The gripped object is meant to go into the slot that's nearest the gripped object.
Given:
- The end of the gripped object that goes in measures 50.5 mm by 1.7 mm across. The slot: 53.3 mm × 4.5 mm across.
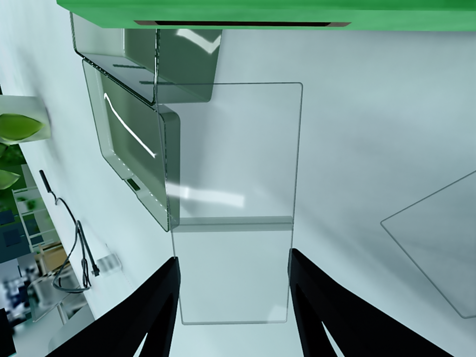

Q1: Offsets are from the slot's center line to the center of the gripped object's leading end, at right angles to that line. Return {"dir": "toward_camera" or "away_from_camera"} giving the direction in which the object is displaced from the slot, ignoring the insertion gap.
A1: {"dir": "away_from_camera"}
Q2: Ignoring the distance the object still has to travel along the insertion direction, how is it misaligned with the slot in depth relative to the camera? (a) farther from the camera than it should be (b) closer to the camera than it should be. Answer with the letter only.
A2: a
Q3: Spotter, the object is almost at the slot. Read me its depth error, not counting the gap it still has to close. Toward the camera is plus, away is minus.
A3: -2.1 mm
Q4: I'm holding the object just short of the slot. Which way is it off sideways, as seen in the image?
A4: Left.
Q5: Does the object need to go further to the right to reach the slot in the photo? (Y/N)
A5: Y
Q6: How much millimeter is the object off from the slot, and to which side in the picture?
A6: 4.7 mm to the left
